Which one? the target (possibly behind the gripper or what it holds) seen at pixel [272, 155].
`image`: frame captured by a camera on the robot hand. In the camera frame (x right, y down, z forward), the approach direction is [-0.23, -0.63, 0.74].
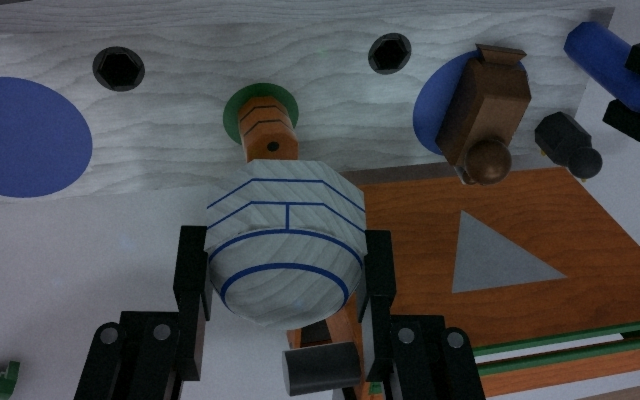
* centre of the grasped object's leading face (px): [286, 208]
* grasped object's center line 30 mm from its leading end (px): [284, 314]
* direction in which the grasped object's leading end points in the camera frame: [-0.02, -0.79, 0.61]
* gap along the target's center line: 24.6 mm
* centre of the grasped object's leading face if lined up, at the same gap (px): [288, 210]
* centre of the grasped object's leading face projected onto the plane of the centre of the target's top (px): [270, 153]
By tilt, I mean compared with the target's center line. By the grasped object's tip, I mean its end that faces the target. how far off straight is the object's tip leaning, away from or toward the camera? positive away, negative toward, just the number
-10°
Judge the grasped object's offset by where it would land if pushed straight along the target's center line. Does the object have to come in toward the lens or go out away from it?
out
